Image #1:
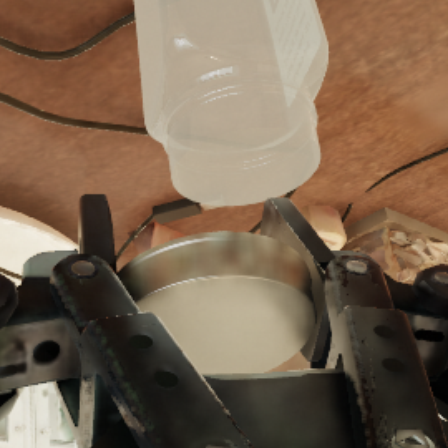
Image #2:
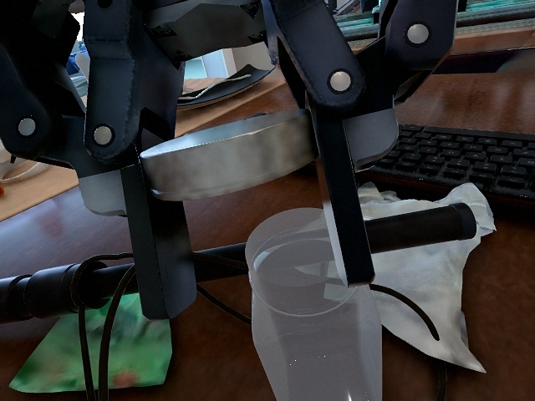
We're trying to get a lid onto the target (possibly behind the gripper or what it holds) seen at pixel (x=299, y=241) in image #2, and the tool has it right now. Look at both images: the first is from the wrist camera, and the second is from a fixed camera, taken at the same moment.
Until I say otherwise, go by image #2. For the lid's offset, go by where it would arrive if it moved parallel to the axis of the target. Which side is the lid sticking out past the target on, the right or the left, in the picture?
left

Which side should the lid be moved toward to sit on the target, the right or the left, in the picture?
right

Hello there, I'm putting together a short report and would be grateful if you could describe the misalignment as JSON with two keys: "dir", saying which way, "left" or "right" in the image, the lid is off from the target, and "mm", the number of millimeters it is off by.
{"dir": "left", "mm": 13.2}

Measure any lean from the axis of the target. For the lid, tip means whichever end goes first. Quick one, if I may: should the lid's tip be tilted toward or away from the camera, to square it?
Away

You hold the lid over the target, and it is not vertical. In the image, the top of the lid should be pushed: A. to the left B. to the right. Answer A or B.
B
